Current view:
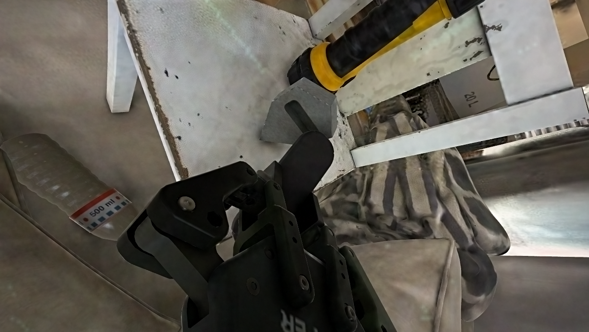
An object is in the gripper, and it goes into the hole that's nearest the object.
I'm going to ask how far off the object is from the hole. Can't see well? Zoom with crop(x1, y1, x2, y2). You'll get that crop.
crop(270, 60, 410, 200)
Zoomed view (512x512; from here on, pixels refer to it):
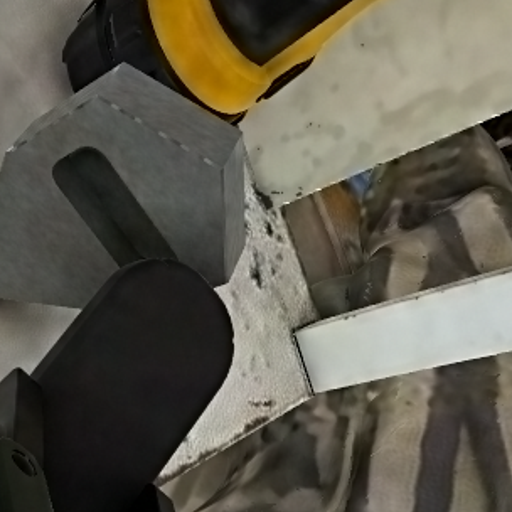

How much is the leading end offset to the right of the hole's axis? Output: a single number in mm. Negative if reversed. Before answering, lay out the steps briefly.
Leading end at (201, 285), hole at (116, 219)
Gap along the axis ≈ 6.2 mm
Pushed straight in, it lands at (208, 270)
Its miss has a component of 105.7 px to the right
Scale that way ≈ 3.99 px/mm
Offset = 105.7 / 3.99 = 26.5 mm
=> 26.5

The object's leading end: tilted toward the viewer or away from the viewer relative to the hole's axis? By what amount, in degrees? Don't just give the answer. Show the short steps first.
If it were straight, the object would be seen about 43° from end-on
It's seen about 63° from end-on
Its back end leans 63 - 43 = 20° away from the viewer, so its leading end points toward the viewer
=> 20° toward

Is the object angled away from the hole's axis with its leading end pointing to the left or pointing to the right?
right

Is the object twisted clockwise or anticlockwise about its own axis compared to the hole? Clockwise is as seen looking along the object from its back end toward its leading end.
anticlockwise

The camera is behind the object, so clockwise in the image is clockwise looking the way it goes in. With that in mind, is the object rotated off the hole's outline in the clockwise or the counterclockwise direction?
It's rotated off in the counterclockwise direction.

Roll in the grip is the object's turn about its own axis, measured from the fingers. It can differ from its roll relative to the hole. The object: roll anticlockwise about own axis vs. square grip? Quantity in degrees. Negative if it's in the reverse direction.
-3

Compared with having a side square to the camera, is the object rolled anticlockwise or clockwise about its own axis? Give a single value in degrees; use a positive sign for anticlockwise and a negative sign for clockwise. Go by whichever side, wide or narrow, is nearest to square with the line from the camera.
-26

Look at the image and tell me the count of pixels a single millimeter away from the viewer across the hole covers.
3.1

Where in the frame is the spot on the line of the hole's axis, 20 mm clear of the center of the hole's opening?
(84, 267)

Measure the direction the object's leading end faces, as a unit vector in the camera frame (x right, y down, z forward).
[0.59, -0.76, 0.27]

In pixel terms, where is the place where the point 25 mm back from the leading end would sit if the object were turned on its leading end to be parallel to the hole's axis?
(168, 354)
